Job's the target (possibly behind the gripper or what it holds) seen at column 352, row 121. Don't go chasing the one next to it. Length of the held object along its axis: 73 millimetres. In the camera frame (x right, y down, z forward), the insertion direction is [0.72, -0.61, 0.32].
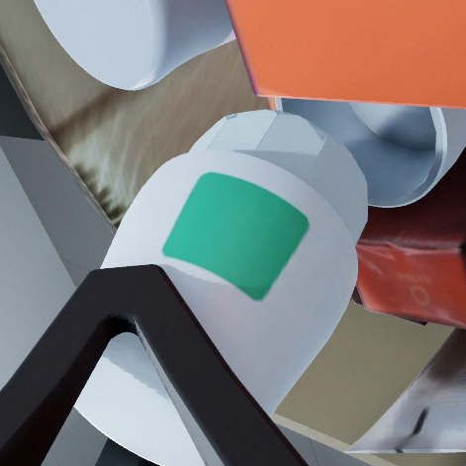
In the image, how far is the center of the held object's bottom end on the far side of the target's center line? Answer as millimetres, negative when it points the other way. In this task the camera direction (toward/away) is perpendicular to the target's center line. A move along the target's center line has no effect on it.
2.8
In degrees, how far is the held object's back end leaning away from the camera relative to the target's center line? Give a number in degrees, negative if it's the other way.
-12
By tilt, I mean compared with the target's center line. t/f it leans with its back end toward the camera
true
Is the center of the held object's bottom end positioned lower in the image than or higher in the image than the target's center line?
Lower
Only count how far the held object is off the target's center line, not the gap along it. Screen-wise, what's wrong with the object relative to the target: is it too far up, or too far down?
It's too far down on the screen.
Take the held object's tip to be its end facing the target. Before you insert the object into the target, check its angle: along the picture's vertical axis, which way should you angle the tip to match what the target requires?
Down
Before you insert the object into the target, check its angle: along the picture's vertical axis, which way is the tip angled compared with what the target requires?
Up
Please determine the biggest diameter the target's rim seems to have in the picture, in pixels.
186 px
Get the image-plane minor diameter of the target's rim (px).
133 px
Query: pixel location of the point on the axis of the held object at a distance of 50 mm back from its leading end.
(191, 333)
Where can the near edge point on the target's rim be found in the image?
(410, 72)
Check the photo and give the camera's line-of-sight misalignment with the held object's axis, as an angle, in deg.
46 degrees
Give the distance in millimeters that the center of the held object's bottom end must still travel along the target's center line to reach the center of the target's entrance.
28.2 mm
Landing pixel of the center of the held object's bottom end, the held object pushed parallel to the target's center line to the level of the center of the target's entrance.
(349, 128)
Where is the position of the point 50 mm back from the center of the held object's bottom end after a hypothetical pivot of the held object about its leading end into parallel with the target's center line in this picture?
(134, 306)
